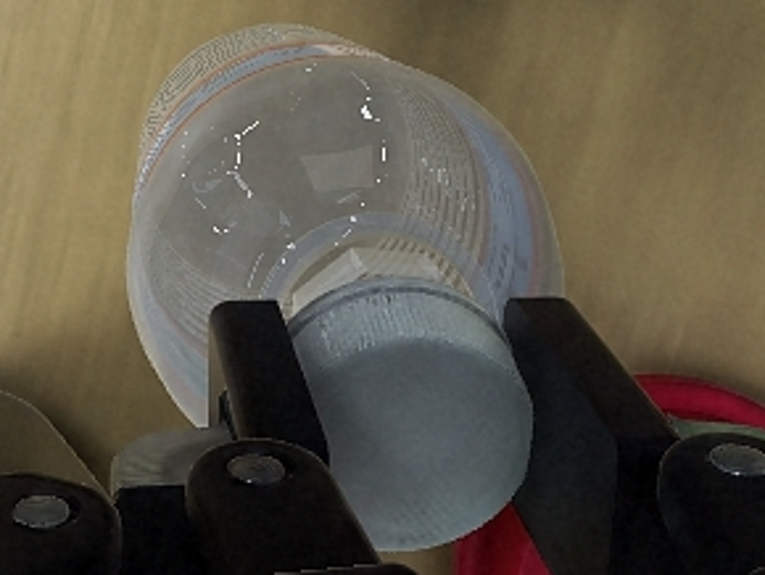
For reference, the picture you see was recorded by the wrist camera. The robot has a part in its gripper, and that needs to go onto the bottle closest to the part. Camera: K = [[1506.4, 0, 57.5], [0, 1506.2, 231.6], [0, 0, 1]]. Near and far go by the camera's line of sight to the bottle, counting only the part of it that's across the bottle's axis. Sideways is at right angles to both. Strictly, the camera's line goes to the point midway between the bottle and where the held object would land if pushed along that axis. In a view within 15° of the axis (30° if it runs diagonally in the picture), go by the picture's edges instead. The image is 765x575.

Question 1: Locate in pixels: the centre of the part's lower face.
x=385, y=388
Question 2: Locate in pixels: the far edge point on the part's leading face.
x=439, y=480
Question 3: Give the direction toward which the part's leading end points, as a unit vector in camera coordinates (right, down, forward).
[0.01, -0.43, 0.90]
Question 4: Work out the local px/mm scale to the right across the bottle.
8.5
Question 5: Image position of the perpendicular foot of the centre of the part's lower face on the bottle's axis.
x=403, y=380
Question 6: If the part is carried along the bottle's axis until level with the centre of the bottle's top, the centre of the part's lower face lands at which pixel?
x=370, y=362
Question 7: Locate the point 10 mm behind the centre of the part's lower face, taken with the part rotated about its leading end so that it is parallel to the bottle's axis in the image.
x=399, y=415
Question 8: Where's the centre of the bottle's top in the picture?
x=388, y=354
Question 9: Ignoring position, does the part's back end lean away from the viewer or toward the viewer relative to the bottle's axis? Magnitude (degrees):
15° away
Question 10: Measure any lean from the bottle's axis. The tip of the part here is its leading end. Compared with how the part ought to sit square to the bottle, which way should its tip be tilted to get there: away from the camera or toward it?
Away from the camera
